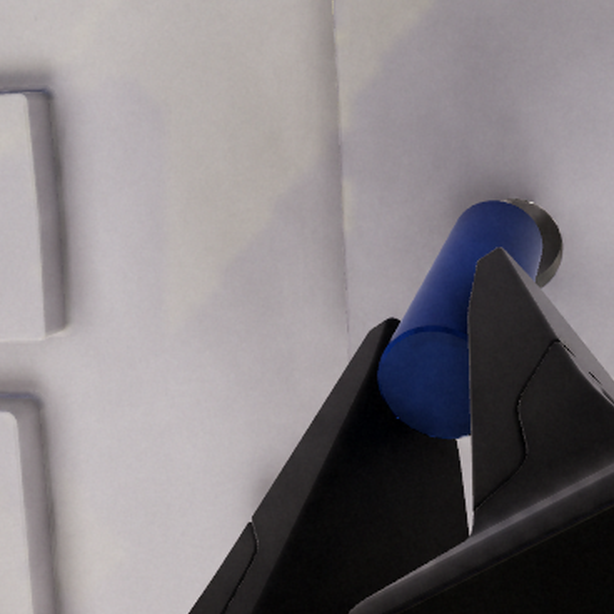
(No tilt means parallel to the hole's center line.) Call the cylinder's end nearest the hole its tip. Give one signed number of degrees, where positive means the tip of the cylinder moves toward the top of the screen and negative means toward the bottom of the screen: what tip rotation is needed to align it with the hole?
-12
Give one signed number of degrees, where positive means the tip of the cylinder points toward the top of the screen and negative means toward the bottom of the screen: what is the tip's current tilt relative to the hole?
12
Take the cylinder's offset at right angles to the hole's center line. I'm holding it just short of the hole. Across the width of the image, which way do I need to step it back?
To the right.
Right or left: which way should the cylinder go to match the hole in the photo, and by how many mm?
Right, 2.7 mm
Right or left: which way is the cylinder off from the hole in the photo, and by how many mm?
Left, 2.7 mm
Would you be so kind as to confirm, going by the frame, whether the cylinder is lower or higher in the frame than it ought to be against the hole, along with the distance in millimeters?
Higher, 1.5 mm
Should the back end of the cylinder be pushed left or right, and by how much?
Right, 4°
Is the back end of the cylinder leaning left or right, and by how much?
Left, 4°
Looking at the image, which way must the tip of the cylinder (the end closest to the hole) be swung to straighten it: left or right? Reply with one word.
left
